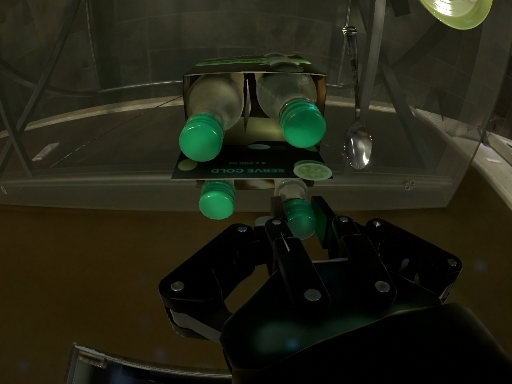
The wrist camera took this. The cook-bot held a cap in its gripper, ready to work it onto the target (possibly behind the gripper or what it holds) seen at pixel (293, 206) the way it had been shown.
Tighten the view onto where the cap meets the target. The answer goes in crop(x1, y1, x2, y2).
crop(240, 190, 340, 290)
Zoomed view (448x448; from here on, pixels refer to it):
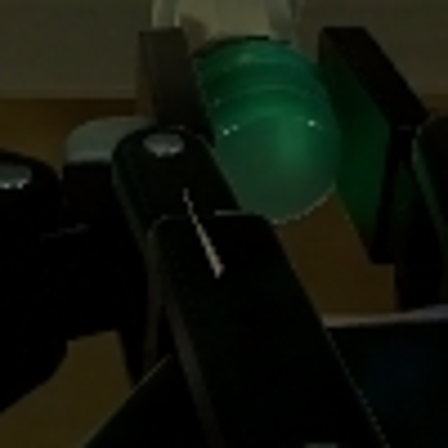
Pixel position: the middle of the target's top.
(241, 74)
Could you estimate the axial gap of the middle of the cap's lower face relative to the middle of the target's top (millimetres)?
1.8 mm
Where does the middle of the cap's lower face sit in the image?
(248, 100)
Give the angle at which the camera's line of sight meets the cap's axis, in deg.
43 degrees
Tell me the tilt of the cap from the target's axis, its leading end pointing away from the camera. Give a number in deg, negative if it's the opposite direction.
+3
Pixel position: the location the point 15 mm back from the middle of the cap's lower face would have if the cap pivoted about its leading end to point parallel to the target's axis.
(263, 170)
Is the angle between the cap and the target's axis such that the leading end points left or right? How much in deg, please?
left, 1 degree
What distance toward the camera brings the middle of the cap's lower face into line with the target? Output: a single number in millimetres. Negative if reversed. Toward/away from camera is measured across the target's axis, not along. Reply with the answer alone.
+4.4
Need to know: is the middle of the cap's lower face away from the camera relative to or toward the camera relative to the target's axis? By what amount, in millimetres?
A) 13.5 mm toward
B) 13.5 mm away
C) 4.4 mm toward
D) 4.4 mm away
D
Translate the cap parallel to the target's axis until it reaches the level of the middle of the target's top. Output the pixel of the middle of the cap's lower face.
(246, 92)
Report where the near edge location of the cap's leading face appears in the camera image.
(235, 41)
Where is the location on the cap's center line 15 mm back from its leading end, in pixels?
(263, 166)
